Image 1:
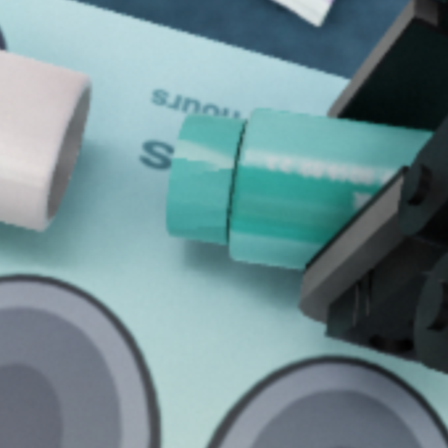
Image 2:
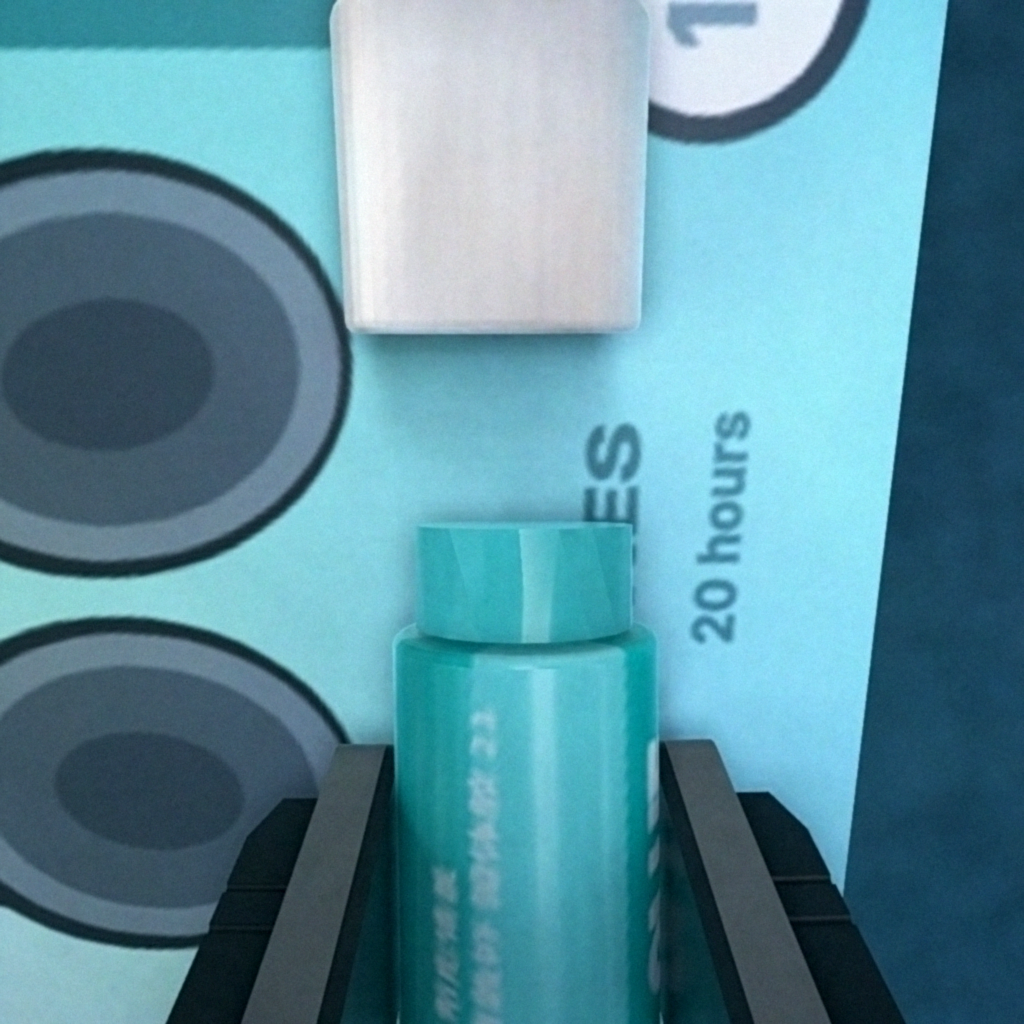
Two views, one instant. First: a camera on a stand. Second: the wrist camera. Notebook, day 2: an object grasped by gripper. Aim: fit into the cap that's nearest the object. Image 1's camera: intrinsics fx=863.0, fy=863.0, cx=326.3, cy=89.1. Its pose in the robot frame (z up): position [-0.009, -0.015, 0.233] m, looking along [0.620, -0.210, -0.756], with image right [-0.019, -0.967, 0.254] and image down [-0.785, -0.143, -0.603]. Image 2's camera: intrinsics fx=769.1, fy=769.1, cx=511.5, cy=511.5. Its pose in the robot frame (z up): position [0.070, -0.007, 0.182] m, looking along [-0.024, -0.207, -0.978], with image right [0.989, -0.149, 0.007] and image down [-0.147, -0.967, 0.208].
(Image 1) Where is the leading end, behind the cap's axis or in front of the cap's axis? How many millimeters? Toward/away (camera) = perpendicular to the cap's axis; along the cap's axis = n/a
3 mm behind
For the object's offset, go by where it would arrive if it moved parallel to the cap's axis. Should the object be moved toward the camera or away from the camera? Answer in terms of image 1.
toward the camera
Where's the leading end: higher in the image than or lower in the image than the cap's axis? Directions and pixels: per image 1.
higher
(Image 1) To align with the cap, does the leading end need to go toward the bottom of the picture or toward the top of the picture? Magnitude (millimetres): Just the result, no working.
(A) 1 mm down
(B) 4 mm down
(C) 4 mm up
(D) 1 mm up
A
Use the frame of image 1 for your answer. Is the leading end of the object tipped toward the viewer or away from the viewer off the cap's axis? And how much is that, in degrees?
10 deg away
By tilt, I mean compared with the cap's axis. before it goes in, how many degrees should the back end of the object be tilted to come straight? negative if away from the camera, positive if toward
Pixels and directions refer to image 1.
-10°
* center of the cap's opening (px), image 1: (69, 153)
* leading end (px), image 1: (181, 173)
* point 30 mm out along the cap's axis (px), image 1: (250, 200)
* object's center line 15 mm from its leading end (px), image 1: (270, 186)
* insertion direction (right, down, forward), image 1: [-0.95, -0.27, -0.14]
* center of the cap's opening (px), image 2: (493, 332)
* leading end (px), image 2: (523, 523)
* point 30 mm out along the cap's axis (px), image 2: (495, 646)
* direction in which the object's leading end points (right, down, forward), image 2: [-0.01, -1.00, -0.03]
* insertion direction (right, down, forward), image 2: [0.00, -0.97, -0.23]
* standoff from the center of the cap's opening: 18 mm
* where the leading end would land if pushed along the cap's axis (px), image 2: (523, 332)
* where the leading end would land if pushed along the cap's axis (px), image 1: (74, 145)
